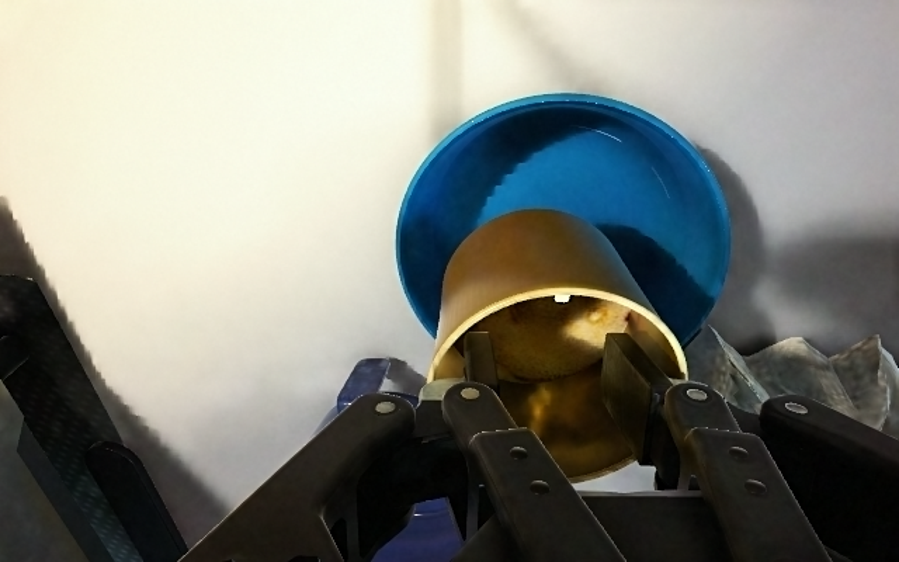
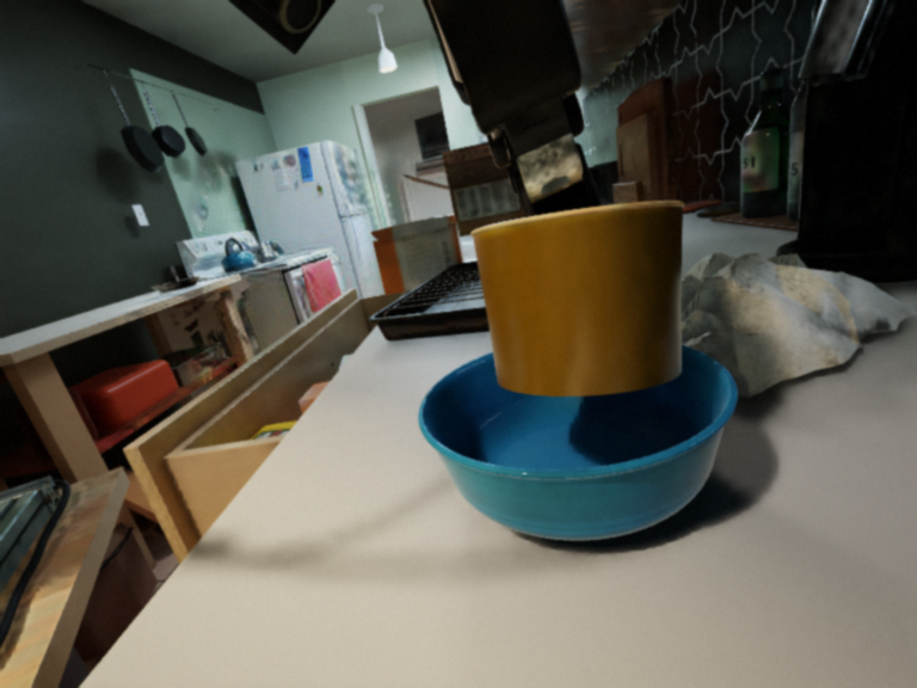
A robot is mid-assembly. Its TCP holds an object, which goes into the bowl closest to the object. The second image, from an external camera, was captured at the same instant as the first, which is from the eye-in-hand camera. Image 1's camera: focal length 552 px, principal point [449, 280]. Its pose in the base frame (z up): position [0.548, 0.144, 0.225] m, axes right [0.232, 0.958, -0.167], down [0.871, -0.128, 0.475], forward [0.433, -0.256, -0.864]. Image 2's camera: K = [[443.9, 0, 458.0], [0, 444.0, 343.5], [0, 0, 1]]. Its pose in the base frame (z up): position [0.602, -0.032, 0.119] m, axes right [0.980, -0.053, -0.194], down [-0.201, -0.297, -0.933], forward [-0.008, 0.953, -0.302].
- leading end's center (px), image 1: [531, 292]
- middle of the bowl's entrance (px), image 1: [553, 263]
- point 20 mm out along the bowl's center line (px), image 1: [553, 291]
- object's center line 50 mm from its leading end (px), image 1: [551, 387]
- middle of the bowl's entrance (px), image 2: [562, 383]
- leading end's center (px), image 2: [584, 372]
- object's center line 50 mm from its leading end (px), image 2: [574, 236]
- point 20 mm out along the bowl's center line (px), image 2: [556, 336]
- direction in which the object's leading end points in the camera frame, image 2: [0.12, 0.98, 0.17]
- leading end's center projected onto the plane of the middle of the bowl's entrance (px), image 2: [586, 389]
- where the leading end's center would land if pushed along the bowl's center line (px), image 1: [532, 282]

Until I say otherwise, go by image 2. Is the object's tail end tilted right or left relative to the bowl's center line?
right

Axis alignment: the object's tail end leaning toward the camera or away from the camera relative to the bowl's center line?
away

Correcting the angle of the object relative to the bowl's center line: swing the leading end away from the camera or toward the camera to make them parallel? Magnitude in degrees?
away, 8.9°

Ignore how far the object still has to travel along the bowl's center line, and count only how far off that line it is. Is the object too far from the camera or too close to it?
Too close to the camera, by 7 mm.

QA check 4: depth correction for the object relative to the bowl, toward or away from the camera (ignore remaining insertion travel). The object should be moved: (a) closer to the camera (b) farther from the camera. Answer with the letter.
b

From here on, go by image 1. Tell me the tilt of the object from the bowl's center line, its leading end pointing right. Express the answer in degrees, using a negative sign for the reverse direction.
-8.7

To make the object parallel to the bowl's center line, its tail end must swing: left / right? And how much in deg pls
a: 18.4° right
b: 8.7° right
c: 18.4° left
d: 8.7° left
d
